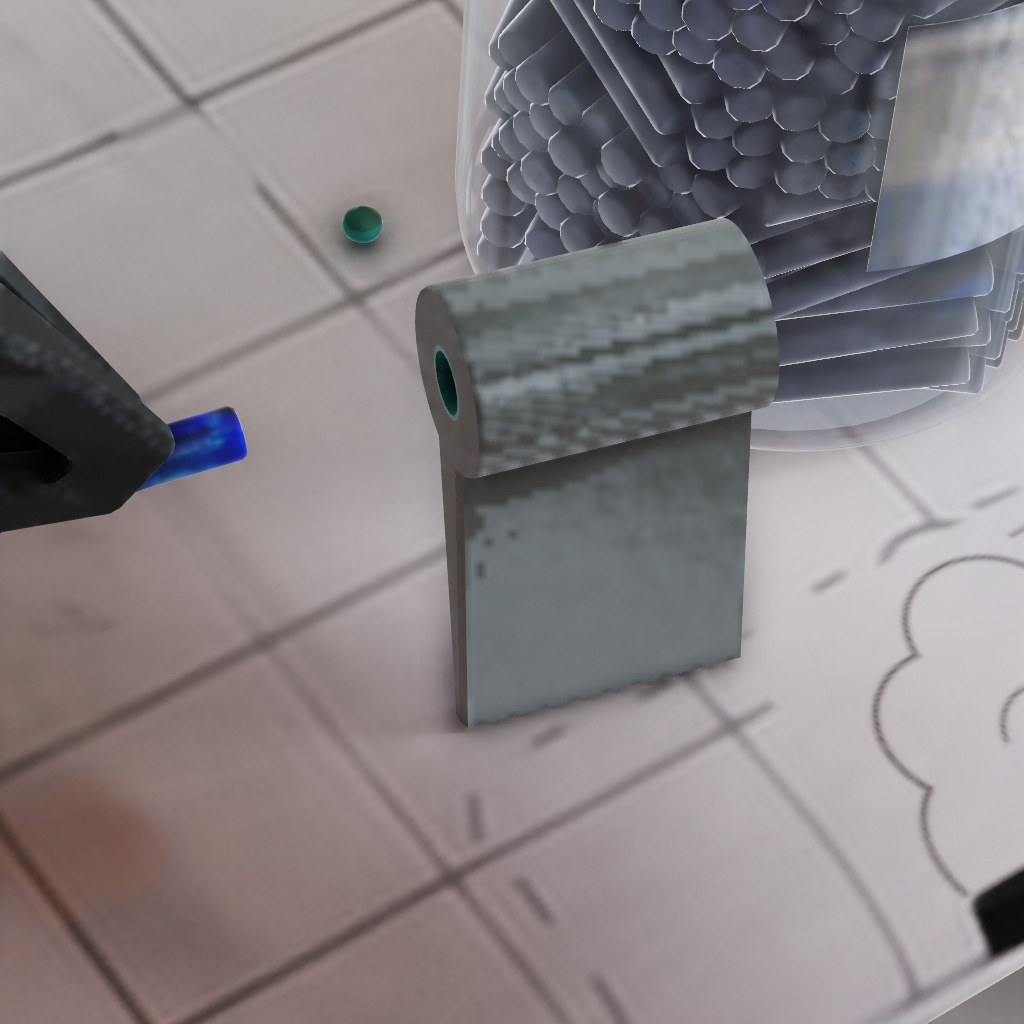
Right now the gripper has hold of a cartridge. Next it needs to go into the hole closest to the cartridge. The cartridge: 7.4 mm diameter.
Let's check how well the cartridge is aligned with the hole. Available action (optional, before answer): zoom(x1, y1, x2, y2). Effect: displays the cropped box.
zoom(90, 160, 550, 620)
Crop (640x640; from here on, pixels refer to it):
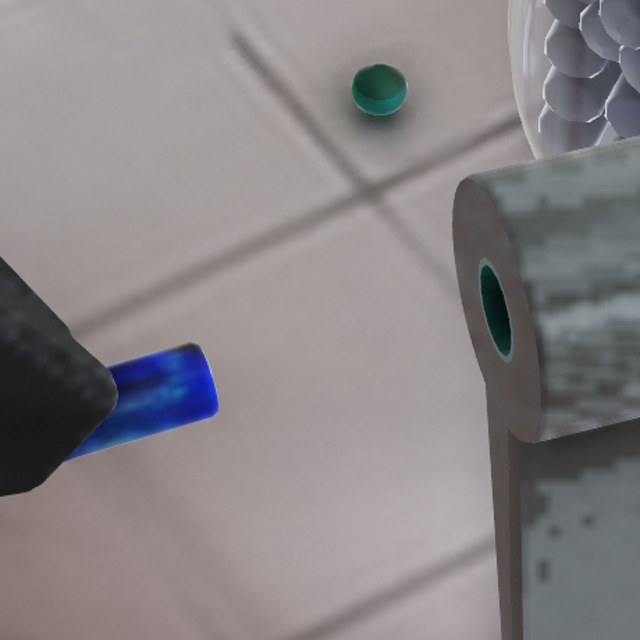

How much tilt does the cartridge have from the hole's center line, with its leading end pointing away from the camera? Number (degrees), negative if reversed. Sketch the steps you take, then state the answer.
Leading end at (209, 376)
10 mm back along its center line: (107, 407)
If it were straight, that would be at (106, 401)
The difference has a component of 1.6 px further from the camera
At about 1.83 px/mm, that's 1.6 / 1.83 = 0.9 mm
Its back end leans asin(0.9 / 10) = 5° that way, so its leading end points nearer to the camera
So: -5

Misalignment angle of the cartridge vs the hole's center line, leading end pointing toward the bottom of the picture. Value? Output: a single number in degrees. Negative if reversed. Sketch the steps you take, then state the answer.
Leading end at (209, 376)
10 mm back along its center line: (107, 407)
If it were straight, that would be at (106, 401)
The difference has a component of 6.2 px toward the bottom of the picture
At about 10.75 px/mm, that's 6.2 / 10.75 = 0.6 mm
Its back end leans asin(0.6 / 10) = 3° that way, so its leading end points toward the top of the picture
So: -3

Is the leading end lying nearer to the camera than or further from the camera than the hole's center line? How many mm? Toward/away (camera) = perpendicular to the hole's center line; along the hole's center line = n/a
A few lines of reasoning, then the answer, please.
Leading end at (209, 376), hole at (495, 310)
Gap along the axis ≈ 30.5 mm
Pushed straight in, it lands at (517, 303)
Its miss has a component of 22.4 px nearer to the camera
Scale that way ≈ 2.52 px/mm
Offset = 22.4 / 2.52 = 8.9 mm
So: nearer, 8.9 mm

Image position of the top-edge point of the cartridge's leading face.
(198, 338)

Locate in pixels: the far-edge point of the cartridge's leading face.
(205, 377)

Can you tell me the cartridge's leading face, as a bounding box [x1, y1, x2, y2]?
[197, 338, 221, 415]

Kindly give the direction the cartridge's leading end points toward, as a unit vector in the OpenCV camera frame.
[0.94, -0.29, 0.16]
